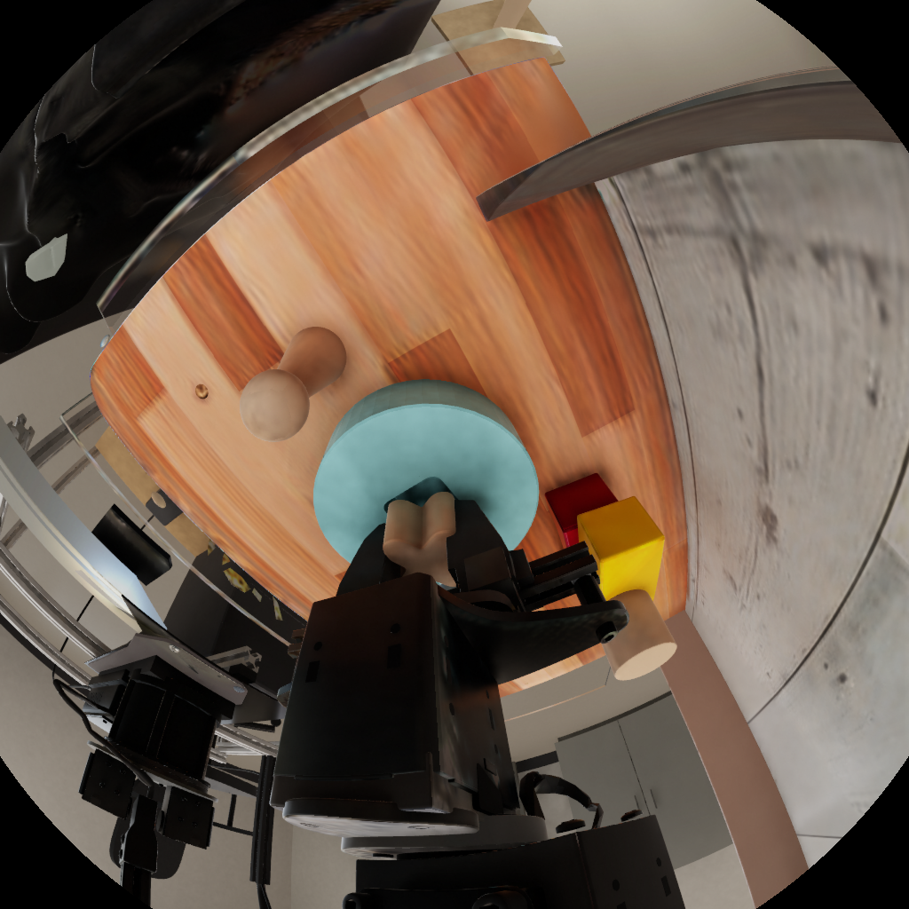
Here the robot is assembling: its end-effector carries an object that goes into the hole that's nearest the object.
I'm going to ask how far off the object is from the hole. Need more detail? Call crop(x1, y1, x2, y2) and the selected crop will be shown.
crop(380, 430, 530, 580)
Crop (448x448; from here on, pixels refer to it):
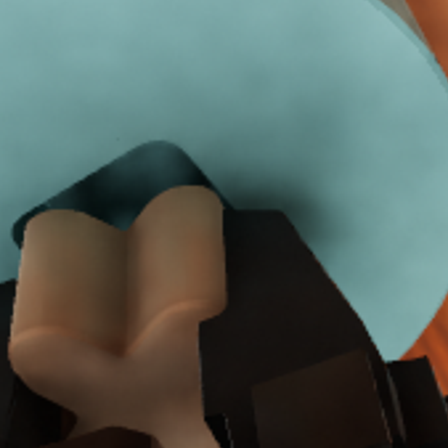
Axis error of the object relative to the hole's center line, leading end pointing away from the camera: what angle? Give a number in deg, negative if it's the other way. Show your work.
If it were straight, the object would be seen about 40° from end-on
It's seen about 36° from end-on
Its rear end leans 40 - 36 = 4° towards the camera, so its leading end points away from the camera
Answer: 4
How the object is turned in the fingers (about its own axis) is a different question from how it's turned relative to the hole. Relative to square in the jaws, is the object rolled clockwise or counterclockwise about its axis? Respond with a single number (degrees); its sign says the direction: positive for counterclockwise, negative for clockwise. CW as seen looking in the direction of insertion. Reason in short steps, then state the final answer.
Across its leading end, its midline runs from (45, 297) to (235, 260)
Square in the fingers, that would run from (51, 310) to (231, 246)
So it's rolled about 10° clockwise
Answer: -10
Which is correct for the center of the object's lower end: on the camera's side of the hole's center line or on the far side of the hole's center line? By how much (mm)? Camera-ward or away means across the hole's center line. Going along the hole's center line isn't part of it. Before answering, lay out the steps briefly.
Leading end at (139, 279), hole at (141, 245)
Gap along the axis ≈ 3.6 mm
Pushed straight in, it lands at (138, 262)
Its miss has a component of 16.0 px away from the camera
Scale that way ≈ 5.8 px/mm
Offset = 16.0 / 5.8 = 2.8 mm
Answer: 2.8 mm to the far side
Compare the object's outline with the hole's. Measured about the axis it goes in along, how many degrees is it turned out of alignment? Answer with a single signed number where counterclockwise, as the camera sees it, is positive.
-23 degrees
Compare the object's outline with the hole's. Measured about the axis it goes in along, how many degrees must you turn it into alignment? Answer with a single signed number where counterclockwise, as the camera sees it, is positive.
+23 degrees
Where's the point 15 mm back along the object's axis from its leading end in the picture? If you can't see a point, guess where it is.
(140, 351)
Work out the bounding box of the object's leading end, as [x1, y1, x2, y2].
[17, 176, 253, 370]
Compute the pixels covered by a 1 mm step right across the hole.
7.5
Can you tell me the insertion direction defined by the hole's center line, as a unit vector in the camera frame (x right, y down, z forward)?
[-0.10, -0.50, 0.86]
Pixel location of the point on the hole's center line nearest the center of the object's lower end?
(142, 263)
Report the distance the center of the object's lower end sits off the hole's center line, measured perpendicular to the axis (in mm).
2.8
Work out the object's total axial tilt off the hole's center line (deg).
5
